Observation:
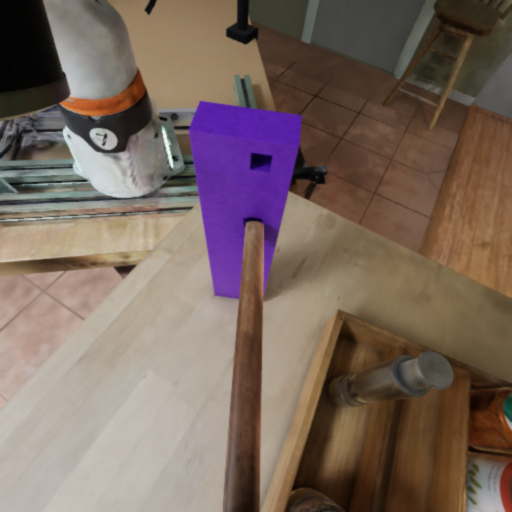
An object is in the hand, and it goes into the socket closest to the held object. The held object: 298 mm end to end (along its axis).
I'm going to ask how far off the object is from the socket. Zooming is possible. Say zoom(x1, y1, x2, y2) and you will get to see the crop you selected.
zoom(200, 200, 300, 300)
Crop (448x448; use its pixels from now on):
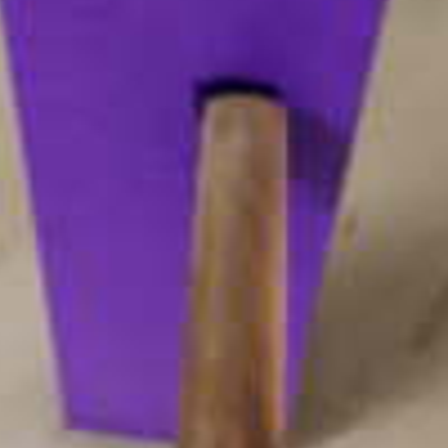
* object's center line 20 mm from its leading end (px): (238, 223)
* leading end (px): (243, 118)
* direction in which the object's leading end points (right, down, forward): [0.04, -0.86, 0.51]
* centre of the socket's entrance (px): (242, 111)
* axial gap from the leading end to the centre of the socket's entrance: 3 mm
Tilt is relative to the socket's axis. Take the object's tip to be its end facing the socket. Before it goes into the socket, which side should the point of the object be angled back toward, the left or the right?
It should be angled back toward the right.
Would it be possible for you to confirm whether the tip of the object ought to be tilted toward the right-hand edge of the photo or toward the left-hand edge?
It ought to be tilted toward the right-hand edge.
